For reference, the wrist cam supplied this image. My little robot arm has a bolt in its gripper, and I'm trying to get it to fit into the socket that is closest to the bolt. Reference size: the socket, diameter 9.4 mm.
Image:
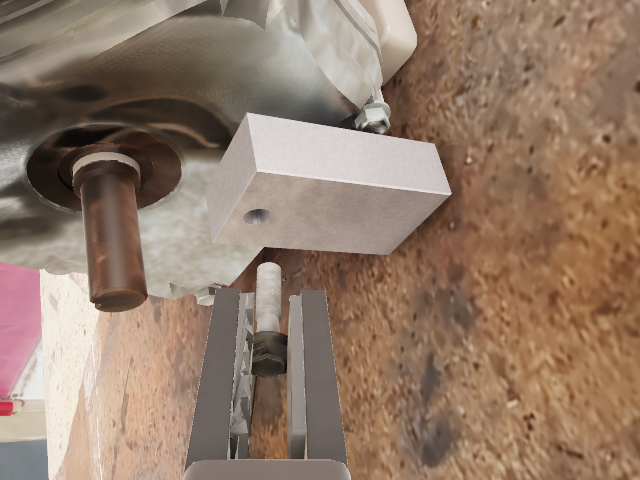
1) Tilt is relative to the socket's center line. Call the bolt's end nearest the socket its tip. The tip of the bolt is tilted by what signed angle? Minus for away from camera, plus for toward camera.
-16°

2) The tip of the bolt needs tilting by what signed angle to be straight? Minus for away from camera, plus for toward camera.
+16°

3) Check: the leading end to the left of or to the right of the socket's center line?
right

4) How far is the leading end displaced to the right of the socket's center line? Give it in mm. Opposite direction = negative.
+0.9

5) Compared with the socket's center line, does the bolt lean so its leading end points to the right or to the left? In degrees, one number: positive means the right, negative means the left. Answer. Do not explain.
+8

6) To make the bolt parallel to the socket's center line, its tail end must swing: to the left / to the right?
right

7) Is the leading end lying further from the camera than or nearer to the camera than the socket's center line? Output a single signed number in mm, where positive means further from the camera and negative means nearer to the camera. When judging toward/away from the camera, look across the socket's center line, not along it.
-0.2

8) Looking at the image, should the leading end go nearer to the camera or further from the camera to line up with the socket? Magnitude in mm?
0.2 mm further
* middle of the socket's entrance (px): (257, 216)
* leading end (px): (269, 270)
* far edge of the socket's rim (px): (258, 223)
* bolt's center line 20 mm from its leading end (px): (268, 319)
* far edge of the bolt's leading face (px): (270, 278)
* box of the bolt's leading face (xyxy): [256, 262, 281, 278]
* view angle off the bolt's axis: 47°
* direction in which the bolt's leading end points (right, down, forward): [-0.04, -0.70, 0.71]
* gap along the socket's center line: 20.9 mm
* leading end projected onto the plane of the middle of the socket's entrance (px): (259, 216)
